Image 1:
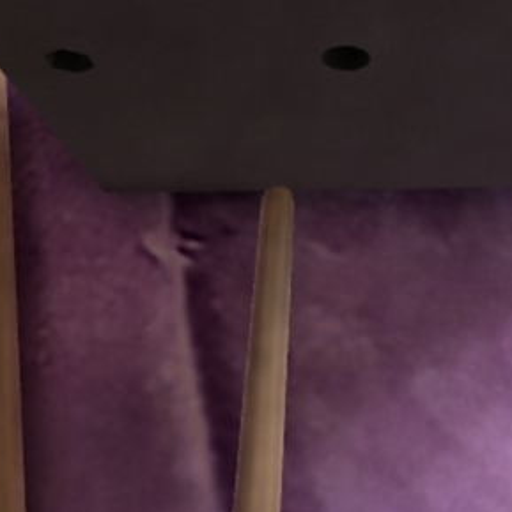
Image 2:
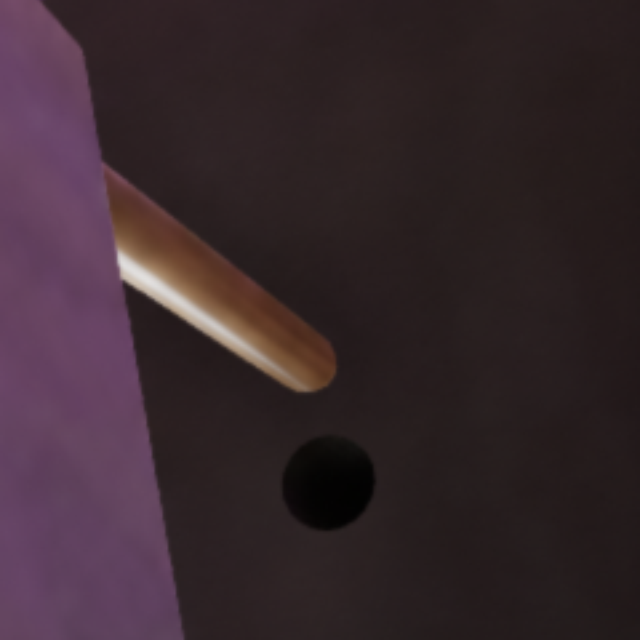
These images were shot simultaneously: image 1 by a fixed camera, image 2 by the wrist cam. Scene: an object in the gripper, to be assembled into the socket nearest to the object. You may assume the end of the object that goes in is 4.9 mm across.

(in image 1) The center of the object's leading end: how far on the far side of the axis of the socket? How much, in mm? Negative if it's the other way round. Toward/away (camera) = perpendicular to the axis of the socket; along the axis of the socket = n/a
-1.5
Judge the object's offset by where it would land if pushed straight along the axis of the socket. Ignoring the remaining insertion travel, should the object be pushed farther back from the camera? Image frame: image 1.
Yes.
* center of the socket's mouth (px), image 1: (346, 58)
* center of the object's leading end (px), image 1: (278, 188)
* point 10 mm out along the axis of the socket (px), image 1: (344, 119)
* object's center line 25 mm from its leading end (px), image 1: (264, 390)
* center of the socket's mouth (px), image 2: (327, 482)
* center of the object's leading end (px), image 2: (316, 369)
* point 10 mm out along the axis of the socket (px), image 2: (270, 445)
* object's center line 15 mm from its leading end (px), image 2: (215, 297)
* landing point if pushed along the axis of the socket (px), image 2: (438, 457)
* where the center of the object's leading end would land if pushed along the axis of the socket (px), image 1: (288, 50)
